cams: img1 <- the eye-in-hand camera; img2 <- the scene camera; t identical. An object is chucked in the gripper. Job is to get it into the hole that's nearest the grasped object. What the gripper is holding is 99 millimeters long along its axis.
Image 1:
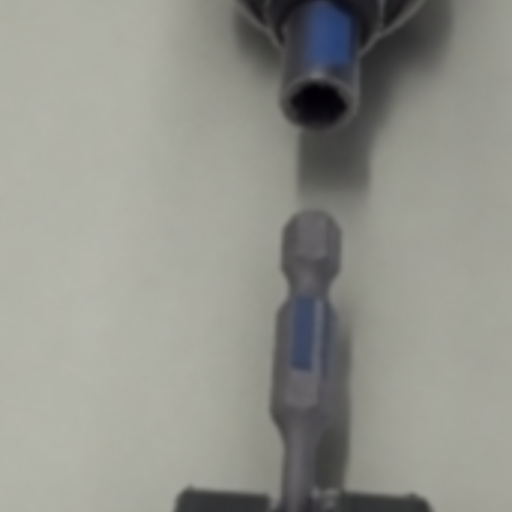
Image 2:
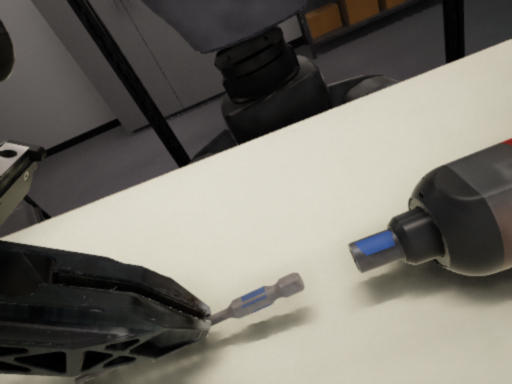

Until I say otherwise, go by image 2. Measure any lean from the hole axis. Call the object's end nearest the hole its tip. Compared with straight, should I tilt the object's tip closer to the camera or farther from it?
Farther from the camera.

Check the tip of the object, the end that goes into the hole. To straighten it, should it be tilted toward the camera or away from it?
Away from it

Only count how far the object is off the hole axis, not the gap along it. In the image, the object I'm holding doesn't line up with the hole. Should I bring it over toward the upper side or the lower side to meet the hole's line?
upper

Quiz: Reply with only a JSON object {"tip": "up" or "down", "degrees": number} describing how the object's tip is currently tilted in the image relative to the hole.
{"tip": "up", "degrees": 4}

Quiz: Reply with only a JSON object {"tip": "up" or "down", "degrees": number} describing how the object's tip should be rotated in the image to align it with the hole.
{"tip": "down", "degrees": 4}
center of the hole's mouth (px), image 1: [318, 105]
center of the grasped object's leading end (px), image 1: [312, 222]
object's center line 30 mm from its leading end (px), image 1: [299, 455]
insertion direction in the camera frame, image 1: [0.09, -0.82, 0.57]
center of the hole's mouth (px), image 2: [354, 258]
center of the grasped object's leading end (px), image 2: [301, 280]
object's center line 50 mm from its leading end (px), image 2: [179, 335]
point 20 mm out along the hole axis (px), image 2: [297, 279]
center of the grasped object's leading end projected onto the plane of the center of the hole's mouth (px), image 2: [354, 260]
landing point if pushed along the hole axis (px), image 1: [320, 109]

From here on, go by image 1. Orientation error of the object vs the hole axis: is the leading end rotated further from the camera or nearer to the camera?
nearer

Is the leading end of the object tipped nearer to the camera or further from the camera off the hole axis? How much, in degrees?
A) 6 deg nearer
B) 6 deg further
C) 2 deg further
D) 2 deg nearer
A
